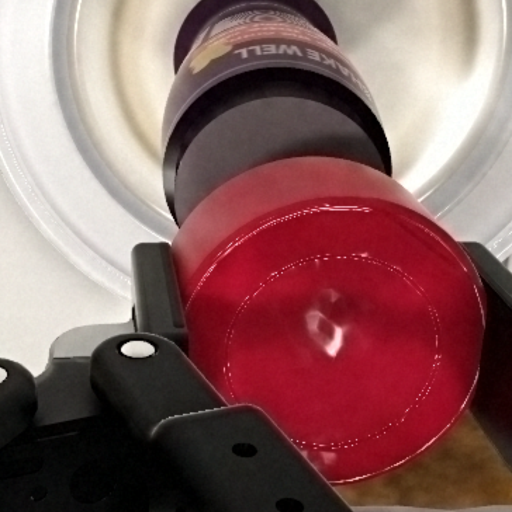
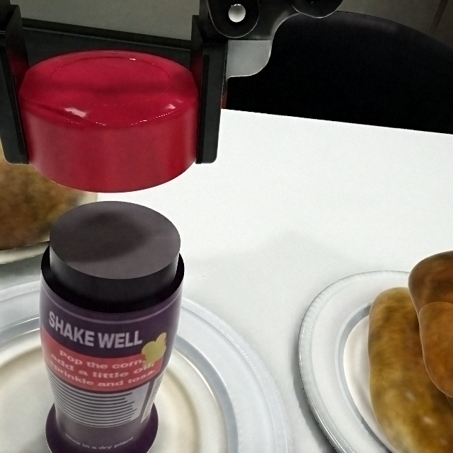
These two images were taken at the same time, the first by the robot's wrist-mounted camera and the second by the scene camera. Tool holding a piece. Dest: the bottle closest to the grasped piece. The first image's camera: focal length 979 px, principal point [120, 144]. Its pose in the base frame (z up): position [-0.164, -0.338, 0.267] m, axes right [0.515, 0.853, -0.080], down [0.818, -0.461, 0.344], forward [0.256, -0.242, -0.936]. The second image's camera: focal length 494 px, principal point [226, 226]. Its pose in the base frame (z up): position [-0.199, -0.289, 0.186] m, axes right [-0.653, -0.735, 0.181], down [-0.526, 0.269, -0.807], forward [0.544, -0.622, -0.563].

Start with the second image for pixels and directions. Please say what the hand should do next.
Tilt the piece's rear end 6° right and 3° farther from the camera, pivoting on its leading end. Move the piece 0.0023 m right and 0.0046 m closer to the camera. Then guide it straight on.
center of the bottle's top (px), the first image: [279, 197]
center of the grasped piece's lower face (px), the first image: [303, 293]
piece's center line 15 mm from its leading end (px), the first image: [323, 335]
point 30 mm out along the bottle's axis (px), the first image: [292, 267]
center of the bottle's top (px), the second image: [117, 235]
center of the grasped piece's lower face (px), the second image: [115, 146]
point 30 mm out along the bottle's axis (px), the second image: [123, 154]
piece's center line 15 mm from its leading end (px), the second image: [112, 99]
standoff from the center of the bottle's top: 0.0303 m
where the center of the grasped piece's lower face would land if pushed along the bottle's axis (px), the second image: [110, 227]
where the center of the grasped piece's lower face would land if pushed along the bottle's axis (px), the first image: [289, 219]

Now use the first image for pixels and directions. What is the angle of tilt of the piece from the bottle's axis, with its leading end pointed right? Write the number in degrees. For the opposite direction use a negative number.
-7

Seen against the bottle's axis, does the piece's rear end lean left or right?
right
